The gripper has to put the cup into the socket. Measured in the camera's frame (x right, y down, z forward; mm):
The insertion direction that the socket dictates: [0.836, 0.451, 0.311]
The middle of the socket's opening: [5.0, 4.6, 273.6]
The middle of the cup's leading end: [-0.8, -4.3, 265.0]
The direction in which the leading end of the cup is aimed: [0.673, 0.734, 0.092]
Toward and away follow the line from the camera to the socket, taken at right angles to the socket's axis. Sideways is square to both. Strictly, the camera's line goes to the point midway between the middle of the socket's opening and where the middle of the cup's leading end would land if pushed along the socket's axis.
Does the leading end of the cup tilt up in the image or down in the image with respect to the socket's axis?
down
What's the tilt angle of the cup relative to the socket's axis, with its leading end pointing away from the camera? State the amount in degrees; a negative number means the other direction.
-13
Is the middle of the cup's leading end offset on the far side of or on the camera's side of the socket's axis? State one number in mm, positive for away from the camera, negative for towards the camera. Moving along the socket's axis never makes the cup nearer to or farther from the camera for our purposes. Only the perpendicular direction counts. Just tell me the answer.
-5.2
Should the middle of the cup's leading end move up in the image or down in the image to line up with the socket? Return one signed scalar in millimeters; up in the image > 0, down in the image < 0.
-5.1
